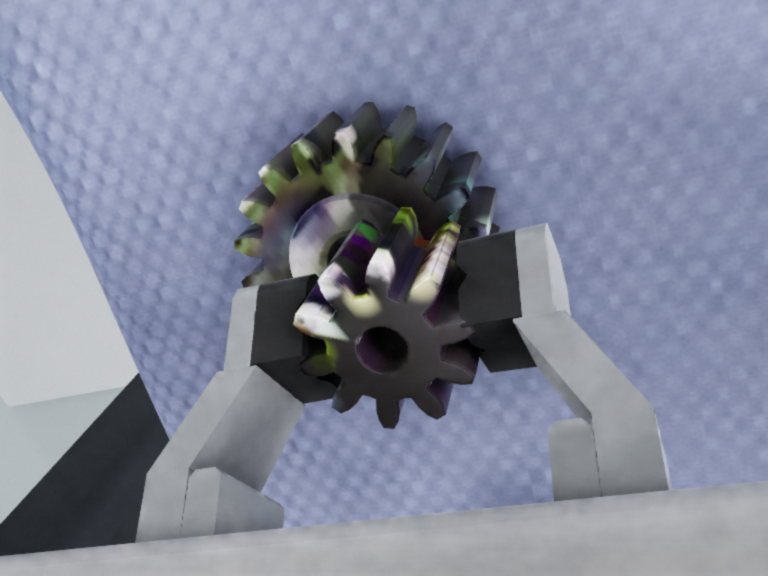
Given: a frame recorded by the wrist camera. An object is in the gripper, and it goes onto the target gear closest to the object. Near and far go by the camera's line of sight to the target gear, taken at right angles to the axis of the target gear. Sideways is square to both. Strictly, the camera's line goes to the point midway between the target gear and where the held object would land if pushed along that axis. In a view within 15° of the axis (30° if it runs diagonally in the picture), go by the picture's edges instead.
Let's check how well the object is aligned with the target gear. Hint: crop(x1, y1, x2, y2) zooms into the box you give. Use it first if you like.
crop(270, 120, 690, 540)
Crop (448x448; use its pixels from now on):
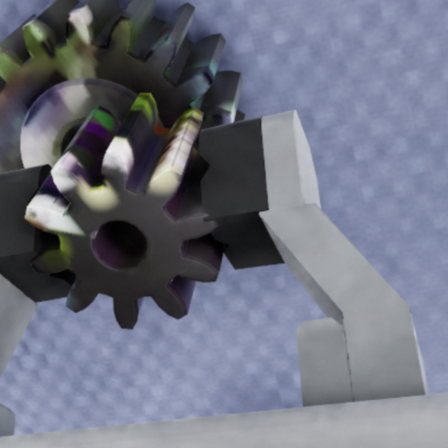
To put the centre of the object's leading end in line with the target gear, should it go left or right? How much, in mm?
left, 11 mm
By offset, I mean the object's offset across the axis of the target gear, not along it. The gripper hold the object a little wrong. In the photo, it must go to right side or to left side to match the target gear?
Left side
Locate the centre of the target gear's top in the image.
[91, 155]
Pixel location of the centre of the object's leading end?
[150, 174]
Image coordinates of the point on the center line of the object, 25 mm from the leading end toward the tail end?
[119, 245]
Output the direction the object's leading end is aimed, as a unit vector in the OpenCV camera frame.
[0.21, -0.42, 0.88]
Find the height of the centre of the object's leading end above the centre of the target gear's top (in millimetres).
3 mm
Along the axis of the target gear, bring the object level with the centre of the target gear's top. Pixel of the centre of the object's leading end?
[153, 168]
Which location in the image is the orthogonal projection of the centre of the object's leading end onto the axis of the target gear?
[88, 161]
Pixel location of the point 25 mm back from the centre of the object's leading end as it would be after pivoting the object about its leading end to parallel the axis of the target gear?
[121, 246]
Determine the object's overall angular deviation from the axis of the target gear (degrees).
1°
